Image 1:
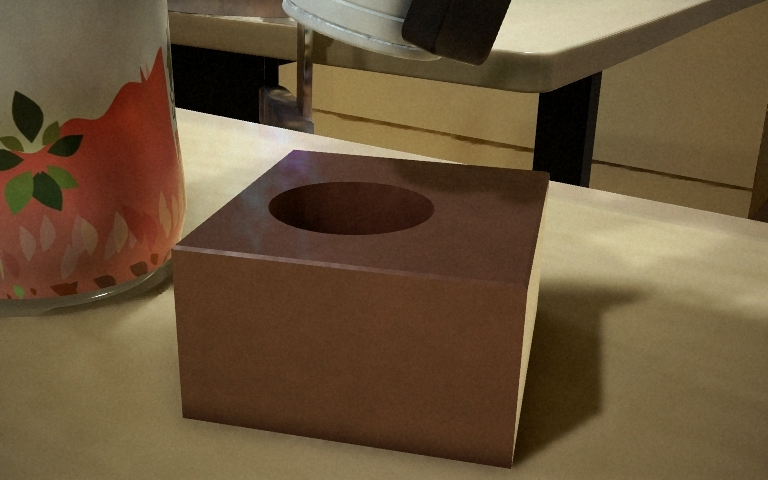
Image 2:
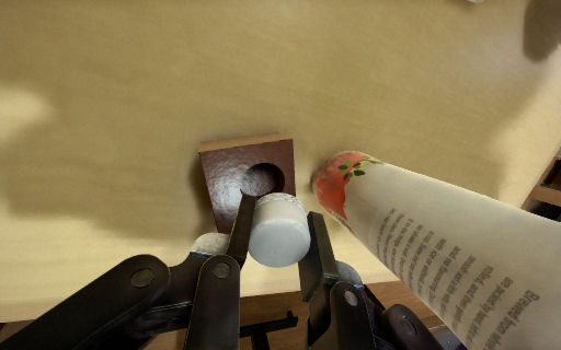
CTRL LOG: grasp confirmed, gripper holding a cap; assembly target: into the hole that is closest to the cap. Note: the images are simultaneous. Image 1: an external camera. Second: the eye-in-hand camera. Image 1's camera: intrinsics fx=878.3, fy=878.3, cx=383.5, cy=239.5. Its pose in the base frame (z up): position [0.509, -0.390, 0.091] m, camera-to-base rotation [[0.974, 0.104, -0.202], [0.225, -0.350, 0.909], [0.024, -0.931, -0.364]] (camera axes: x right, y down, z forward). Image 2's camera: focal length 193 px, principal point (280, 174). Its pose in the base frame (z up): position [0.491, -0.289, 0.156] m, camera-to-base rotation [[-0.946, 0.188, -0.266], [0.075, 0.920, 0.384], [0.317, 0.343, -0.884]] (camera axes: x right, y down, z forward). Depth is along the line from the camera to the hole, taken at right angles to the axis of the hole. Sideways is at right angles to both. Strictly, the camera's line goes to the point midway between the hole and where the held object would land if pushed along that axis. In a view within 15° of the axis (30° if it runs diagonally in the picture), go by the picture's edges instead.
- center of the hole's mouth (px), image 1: (351, 205)
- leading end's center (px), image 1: (363, 31)
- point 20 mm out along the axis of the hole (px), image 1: (352, 105)
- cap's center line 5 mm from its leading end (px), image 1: (370, 5)
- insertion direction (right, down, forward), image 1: [-0.02, 0.93, 0.36]
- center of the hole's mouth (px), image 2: (263, 184)
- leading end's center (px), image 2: (277, 216)
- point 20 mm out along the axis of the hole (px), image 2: (270, 197)
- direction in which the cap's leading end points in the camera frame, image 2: [-0.05, -0.39, 0.92]
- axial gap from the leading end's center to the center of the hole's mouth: 33.0 mm
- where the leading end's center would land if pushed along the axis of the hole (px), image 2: (263, 192)
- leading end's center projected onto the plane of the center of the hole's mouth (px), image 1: (360, 196)

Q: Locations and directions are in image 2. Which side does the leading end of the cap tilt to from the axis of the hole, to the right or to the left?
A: right

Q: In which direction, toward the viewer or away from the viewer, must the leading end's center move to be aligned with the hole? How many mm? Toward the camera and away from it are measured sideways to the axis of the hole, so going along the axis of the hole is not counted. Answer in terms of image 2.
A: toward, 5.4 mm

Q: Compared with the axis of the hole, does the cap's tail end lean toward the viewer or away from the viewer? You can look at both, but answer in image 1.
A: toward

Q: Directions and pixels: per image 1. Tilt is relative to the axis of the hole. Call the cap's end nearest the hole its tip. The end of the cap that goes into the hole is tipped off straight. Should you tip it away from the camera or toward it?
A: toward
